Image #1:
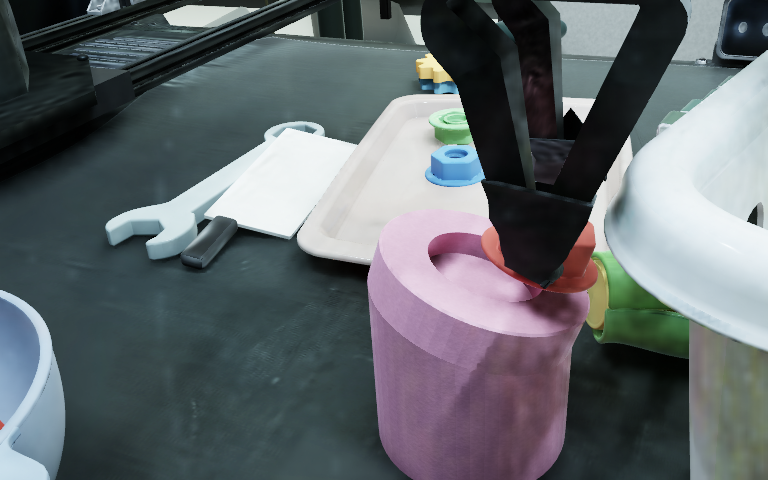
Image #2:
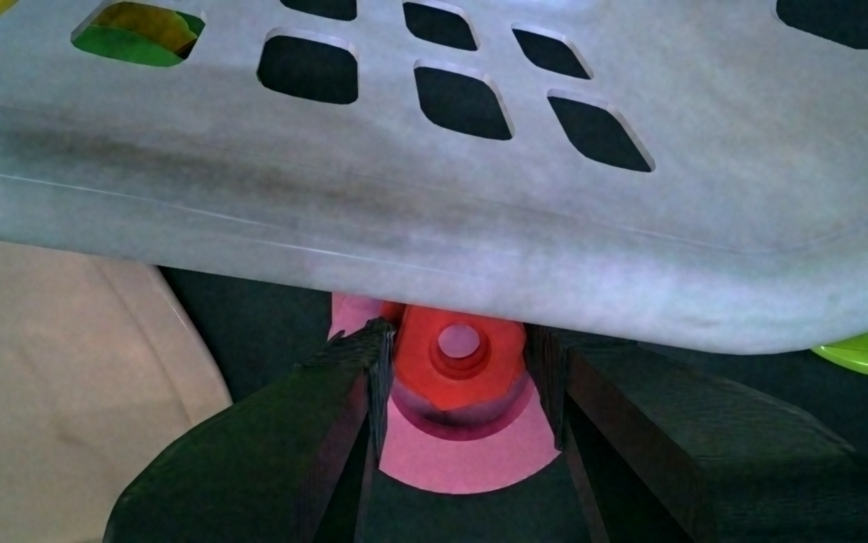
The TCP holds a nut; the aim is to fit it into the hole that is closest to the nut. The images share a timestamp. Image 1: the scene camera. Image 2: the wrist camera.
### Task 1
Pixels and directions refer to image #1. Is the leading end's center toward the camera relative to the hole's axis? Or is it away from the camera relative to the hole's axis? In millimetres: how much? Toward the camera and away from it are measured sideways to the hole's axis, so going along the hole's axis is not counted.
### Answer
0.1 mm toward
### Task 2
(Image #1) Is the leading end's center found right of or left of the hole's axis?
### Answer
Right
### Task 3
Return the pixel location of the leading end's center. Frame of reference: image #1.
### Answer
(537,259)
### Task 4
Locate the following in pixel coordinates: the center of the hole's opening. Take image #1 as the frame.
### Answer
(485,264)
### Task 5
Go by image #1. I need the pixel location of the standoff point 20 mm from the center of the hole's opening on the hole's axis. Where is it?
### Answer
(508,206)
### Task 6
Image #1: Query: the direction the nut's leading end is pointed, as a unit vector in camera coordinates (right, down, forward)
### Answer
[-0.23, 0.85, 0.48]
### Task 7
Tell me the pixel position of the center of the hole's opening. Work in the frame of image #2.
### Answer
(461,372)
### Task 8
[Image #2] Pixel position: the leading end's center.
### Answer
(457,329)
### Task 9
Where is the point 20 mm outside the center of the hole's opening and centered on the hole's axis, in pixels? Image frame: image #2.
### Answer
(465,408)
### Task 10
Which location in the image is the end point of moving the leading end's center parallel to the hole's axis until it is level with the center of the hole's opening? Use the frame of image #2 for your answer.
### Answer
(456,318)
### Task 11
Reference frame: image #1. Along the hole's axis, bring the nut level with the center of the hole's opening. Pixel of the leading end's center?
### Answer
(527,282)
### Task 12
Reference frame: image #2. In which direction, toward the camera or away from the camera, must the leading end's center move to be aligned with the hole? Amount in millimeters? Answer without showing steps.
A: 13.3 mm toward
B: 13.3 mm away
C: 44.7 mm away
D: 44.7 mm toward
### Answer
B
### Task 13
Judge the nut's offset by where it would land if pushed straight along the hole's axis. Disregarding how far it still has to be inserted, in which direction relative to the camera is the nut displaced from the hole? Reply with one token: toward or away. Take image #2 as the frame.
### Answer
toward
